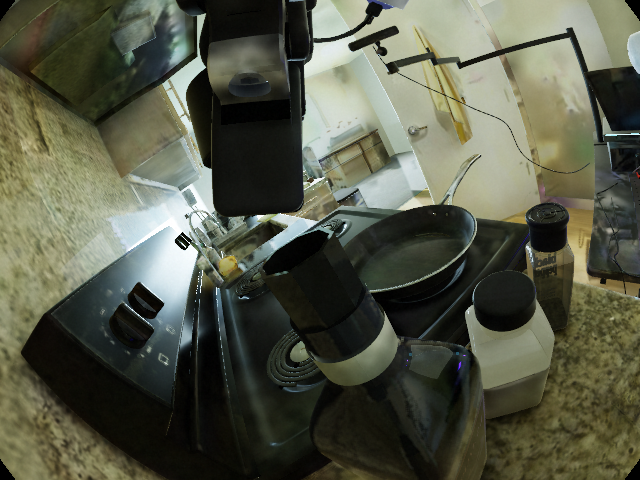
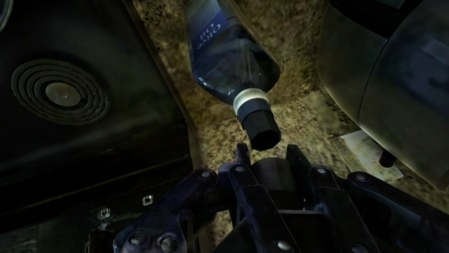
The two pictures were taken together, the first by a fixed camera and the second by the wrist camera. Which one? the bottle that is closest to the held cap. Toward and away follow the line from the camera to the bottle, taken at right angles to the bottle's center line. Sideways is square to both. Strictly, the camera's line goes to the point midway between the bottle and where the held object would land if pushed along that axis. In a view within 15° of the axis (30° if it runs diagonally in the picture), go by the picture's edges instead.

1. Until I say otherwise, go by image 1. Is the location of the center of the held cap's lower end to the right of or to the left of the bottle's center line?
right
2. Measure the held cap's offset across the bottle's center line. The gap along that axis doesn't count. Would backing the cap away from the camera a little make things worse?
Yes
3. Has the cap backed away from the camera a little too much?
Yes
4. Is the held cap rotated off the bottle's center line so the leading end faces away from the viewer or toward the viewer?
toward
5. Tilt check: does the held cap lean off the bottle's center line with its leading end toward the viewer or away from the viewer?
toward
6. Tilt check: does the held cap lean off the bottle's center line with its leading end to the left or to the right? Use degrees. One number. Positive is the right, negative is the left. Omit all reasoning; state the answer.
-10.9
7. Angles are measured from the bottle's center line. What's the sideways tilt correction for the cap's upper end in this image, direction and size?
Left, 10.9°
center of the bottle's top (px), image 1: (294, 251)
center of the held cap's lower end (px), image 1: (252, 149)
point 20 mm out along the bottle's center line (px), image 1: (259, 194)
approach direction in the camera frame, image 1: [0.47, 0.82, 0.33]
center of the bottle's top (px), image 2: (265, 140)
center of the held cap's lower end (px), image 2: (270, 174)
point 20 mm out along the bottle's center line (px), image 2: (274, 161)
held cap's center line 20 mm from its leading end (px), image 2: (275, 199)
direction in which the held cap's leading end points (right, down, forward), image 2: [0.03, -0.58, 0.82]
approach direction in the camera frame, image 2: [-0.19, -0.70, 0.69]
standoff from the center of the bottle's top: 33.0 mm
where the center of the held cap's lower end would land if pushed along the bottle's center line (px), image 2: (256, 138)
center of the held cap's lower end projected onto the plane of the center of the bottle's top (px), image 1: (303, 236)
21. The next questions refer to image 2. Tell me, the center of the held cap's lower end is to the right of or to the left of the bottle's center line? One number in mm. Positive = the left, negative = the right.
5.8
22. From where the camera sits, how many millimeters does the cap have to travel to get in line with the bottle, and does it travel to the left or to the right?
5.8 mm, to the right
